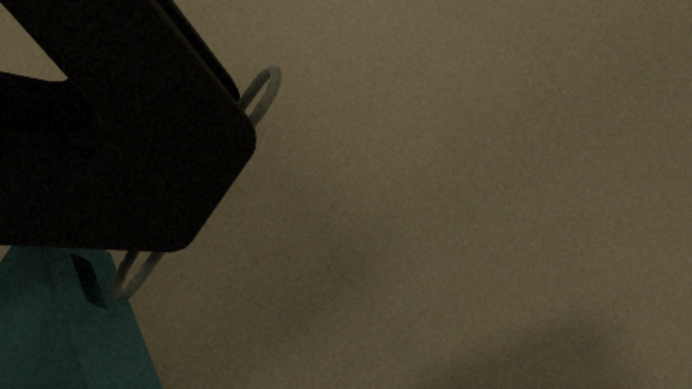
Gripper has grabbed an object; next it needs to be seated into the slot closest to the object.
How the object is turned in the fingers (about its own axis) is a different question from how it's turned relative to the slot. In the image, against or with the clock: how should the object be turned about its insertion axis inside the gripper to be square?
against the clock

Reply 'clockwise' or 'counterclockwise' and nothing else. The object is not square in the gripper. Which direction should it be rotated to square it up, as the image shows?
counterclockwise

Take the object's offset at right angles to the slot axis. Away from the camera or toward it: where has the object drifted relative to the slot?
Toward it

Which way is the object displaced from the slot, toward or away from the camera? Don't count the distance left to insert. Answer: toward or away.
toward

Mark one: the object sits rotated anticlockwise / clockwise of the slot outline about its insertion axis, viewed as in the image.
clockwise

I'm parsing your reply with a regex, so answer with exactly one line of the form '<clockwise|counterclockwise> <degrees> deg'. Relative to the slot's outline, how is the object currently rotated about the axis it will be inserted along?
clockwise 11 deg

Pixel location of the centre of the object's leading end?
(113, 296)

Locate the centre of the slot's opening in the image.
(88, 281)

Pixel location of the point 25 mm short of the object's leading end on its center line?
(254, 99)

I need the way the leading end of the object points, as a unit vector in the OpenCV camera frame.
[-0.55, 0.80, 0.22]

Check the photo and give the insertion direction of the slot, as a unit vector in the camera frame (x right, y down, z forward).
[-0.54, 0.81, 0.22]

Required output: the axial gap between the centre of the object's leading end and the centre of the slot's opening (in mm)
0.8 mm

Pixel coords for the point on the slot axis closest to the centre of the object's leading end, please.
(93, 274)

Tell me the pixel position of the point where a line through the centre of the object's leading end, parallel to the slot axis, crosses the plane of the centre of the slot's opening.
(109, 302)
